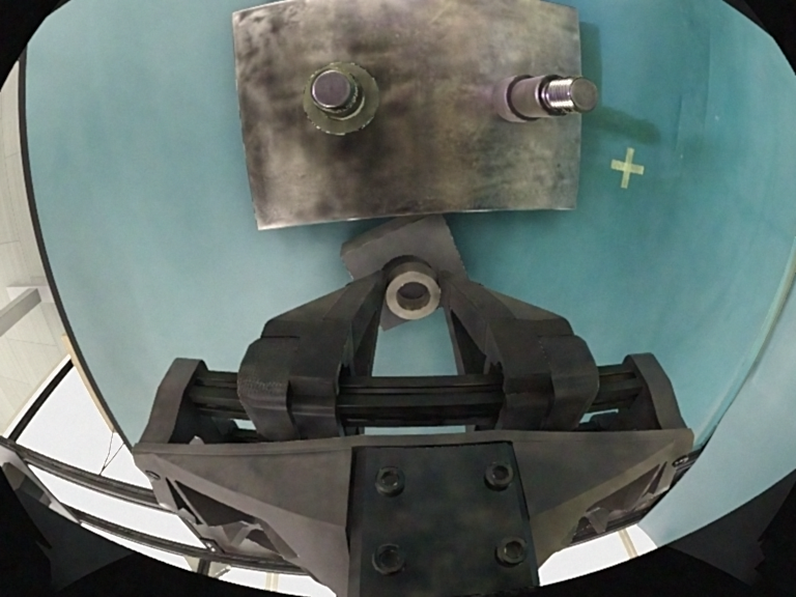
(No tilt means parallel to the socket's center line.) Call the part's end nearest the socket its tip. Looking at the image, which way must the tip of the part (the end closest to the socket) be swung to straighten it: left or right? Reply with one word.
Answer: left
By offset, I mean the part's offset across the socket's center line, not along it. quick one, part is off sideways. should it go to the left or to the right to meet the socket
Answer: to the left
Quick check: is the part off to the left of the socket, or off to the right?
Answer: It's off to the right.
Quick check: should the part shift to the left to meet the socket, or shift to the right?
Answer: It should shift to the left.
